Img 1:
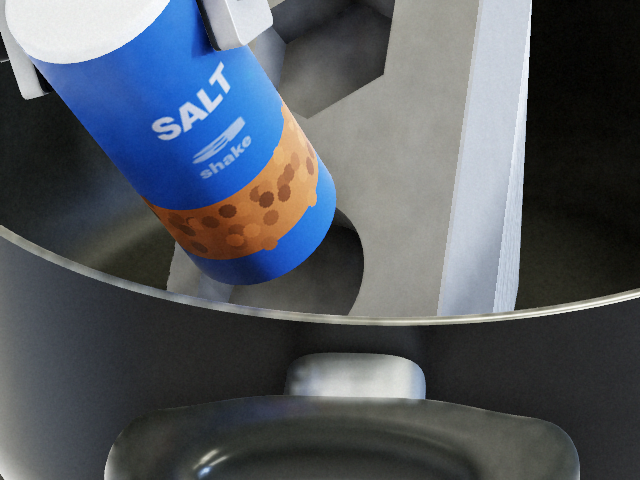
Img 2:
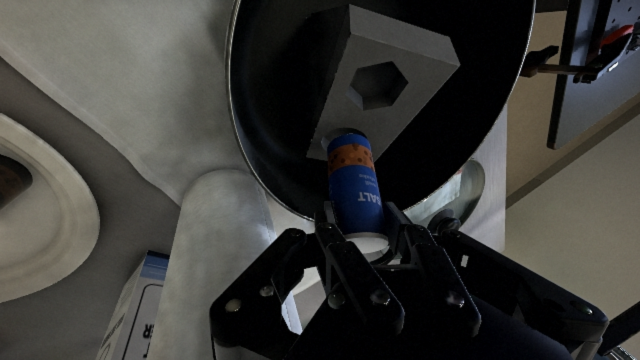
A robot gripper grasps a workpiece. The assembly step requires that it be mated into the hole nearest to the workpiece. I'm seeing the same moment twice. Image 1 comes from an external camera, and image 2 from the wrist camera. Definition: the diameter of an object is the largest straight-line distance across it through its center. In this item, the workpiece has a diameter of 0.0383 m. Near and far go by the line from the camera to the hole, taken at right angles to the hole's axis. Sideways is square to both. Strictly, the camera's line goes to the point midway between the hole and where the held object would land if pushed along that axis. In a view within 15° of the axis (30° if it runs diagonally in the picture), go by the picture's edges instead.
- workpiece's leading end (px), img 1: (261, 217)
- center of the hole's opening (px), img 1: (279, 279)
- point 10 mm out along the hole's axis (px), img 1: (260, 261)
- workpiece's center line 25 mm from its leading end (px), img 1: (218, 158)
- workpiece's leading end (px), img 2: (348, 148)
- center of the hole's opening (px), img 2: (344, 143)
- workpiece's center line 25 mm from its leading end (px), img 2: (351, 170)
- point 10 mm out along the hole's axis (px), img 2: (344, 151)
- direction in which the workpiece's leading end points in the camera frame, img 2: [-0.02, -0.83, 0.55]
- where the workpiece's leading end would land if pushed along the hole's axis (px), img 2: (347, 136)
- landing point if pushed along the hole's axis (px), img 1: (285, 241)
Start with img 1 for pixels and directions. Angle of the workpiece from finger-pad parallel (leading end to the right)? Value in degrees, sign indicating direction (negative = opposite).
-1
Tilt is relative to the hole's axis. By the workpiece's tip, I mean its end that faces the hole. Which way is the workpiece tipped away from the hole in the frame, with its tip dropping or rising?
dropping
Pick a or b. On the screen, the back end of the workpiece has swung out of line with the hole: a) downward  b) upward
b
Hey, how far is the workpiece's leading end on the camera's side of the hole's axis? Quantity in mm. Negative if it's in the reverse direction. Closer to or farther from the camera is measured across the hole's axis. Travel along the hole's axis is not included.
-6.5
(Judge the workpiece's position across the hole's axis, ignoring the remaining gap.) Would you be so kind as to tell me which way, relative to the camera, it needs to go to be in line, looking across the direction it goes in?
Toward the camera
